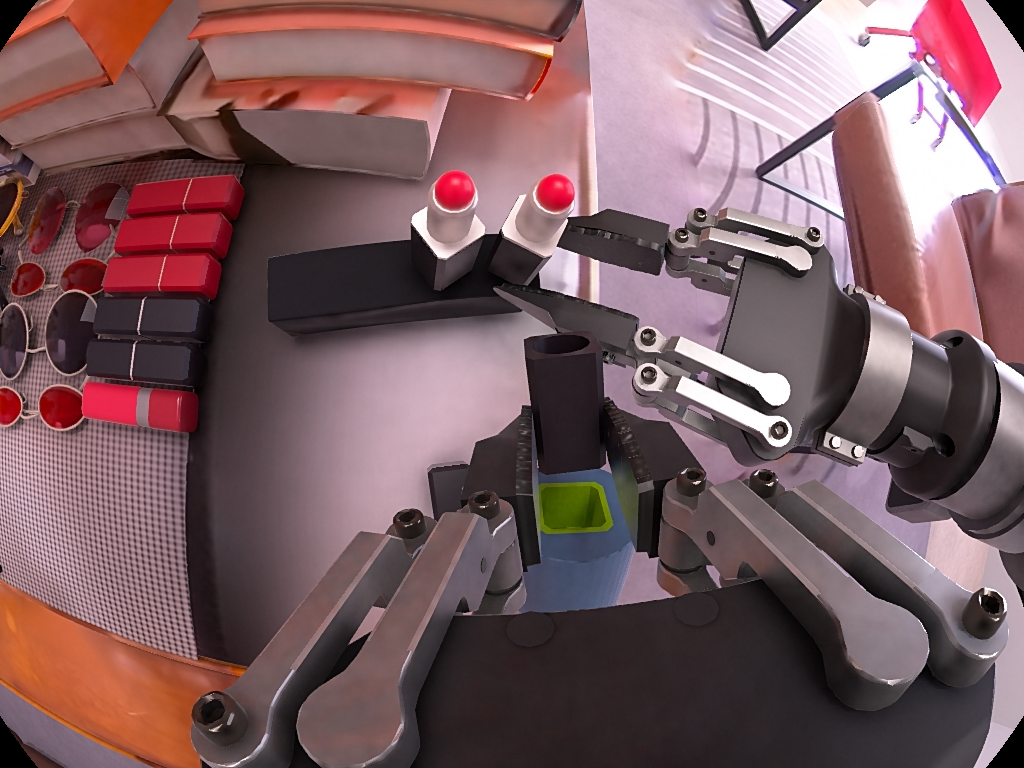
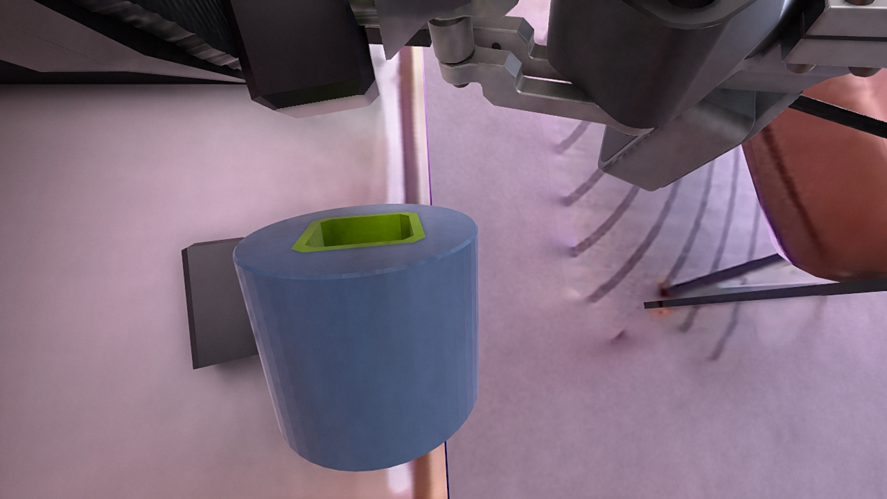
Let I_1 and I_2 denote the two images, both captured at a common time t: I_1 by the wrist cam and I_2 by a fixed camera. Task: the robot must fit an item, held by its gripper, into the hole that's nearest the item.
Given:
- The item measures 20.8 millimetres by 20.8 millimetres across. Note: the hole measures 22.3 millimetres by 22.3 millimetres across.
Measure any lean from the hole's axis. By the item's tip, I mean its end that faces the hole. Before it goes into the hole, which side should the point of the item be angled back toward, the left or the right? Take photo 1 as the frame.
It should be angled back toward the left.

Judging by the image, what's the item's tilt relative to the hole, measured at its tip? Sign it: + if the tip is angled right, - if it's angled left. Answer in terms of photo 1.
8°

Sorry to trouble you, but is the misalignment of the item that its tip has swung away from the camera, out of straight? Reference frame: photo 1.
No

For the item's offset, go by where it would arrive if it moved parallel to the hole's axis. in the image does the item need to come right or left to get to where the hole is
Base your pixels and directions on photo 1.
right

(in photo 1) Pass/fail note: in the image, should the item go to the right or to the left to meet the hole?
To the right

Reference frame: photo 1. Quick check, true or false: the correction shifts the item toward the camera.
False

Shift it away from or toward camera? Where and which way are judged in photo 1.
Away

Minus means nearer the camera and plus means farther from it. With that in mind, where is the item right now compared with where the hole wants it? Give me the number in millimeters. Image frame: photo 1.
-4.8 mm
